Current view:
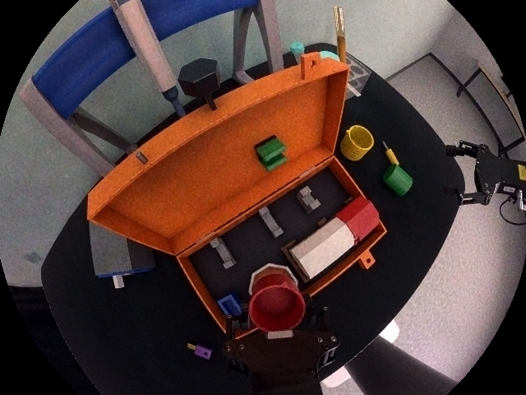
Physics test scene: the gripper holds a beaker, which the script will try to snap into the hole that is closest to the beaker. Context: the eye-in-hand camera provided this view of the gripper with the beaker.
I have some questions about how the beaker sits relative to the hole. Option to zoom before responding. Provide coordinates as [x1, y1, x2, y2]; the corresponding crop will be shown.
[220, 250, 320, 350]
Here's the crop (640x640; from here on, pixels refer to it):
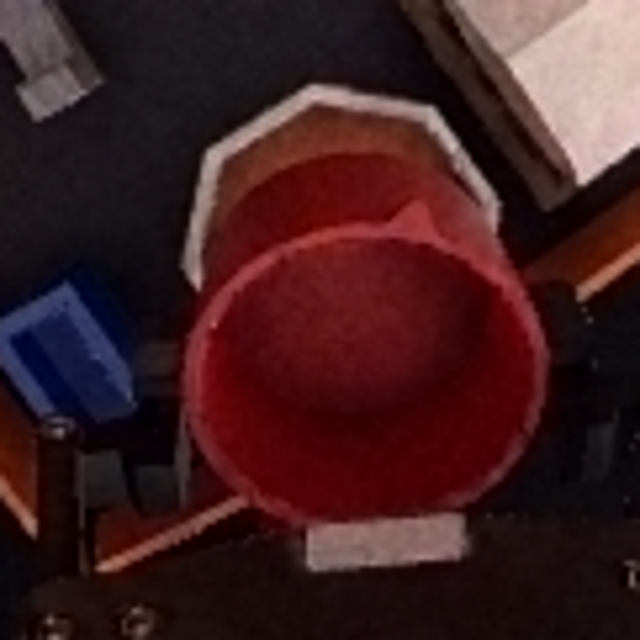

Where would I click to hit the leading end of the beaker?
(354, 291)

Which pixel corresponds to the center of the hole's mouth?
(342, 239)

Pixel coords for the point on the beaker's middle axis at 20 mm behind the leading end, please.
(359, 333)

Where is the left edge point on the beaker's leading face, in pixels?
(202, 290)

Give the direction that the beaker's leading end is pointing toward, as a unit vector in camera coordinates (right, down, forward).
[0.02, 0.14, 0.99]

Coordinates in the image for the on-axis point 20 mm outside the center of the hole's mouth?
(345, 261)

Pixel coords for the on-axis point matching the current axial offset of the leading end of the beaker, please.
(350, 288)

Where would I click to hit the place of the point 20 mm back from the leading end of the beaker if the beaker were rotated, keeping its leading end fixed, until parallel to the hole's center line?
(360, 321)

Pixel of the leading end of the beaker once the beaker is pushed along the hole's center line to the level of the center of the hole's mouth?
(345, 241)

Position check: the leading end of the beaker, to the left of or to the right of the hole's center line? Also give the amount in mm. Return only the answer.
0.7 mm right

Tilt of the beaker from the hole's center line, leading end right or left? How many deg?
0°

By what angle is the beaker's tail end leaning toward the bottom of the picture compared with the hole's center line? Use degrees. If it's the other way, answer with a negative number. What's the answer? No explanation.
6
